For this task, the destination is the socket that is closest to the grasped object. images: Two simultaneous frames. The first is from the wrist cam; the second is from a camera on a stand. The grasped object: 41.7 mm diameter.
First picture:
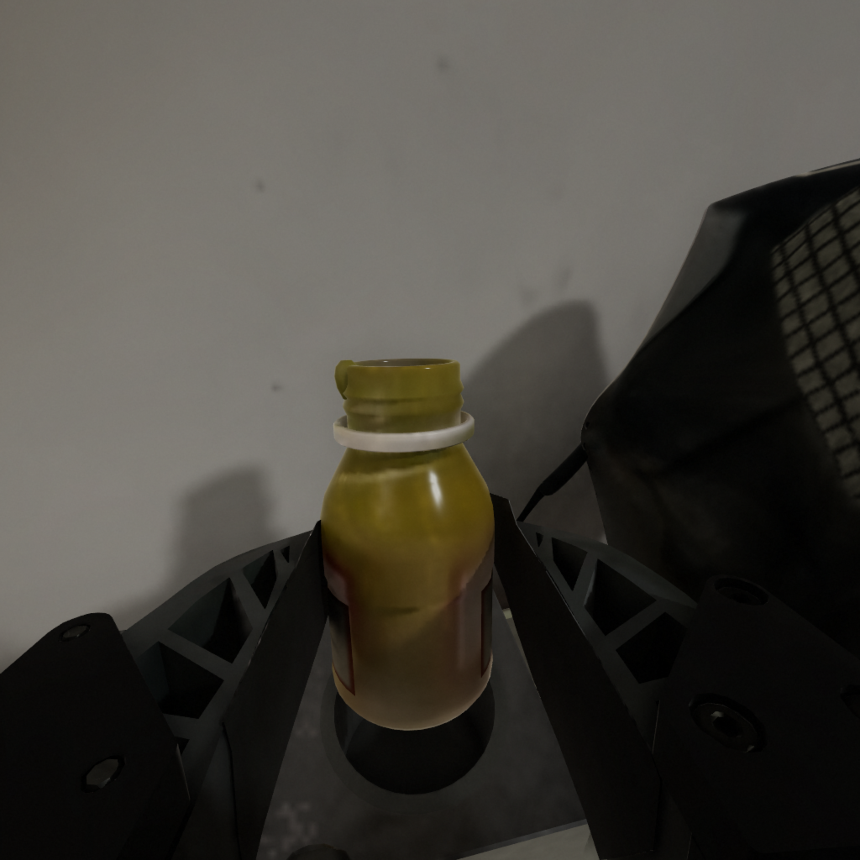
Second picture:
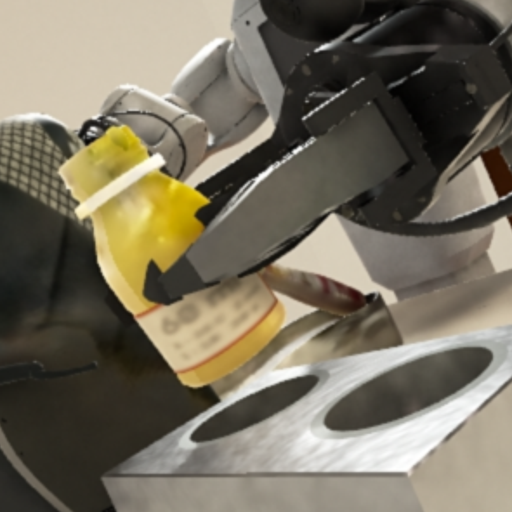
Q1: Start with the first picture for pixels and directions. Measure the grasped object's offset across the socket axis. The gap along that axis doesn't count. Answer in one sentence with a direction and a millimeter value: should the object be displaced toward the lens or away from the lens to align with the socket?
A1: It should be displaced 2.9 mm away from the lens.
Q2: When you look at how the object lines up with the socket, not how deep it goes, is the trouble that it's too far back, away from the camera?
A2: No
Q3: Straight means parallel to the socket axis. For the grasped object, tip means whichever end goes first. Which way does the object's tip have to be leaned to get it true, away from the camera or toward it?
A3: Away
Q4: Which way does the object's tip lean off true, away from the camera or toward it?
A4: Toward
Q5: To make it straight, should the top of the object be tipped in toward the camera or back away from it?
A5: It should be tipped 13 degrees in toward the camera.
